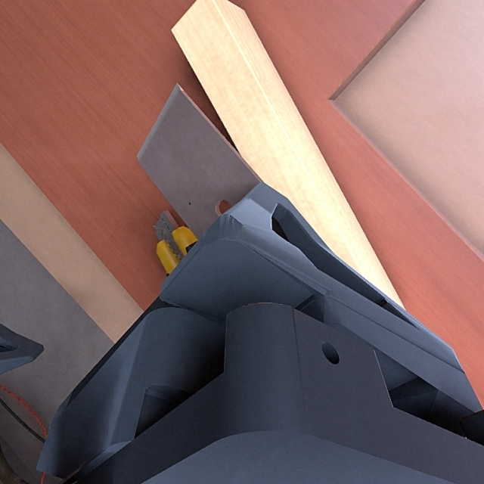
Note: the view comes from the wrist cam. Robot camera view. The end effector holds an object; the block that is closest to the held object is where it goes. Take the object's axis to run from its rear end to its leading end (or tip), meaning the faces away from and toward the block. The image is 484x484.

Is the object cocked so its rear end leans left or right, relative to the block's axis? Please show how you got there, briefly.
Leading end at (266, 256)
10 mm back along its center line: (254, 262)
If it were straight, that would be at (256, 265)
The difference has a component of 2.2 px left
At about 2.33 px/mm, that's 2.2 / 2.33 = 0.9 mm
Its rear end leans asin(0.9 / 10) = 5° that way, so its leading end points right
=> left
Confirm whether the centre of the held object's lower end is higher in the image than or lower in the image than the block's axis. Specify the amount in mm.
5.5 mm higher
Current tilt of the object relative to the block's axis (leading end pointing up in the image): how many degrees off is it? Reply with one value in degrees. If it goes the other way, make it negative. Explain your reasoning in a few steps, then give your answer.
Leading end at (266, 256)
10 mm back along its center line: (254, 262)
If it were straight, that would be at (256, 265)
The difference has a component of 2.4 px up in the image
At about 2.28 px/mm, that's 2.4 / 2.28 = 1.1 mm
Its rear end leans asin(1.1 / 10) = 6° that way, so its leading end points down in the image
=> -6
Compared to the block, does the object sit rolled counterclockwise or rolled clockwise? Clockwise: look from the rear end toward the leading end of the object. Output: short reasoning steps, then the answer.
Across its leading end, its midline runs from (155, 122) to (409, 430)
Matched to the block, that would run from (184, 82) to (353, 441)
So it's rolled about 17° counterclockwise
=> counterclockwise
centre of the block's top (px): (317, 245)
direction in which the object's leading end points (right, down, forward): [0.53, -0.20, 0.83]
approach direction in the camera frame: [0.45, -0.32, 0.84]
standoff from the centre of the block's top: 36.3 mm
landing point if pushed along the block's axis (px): (293, 231)
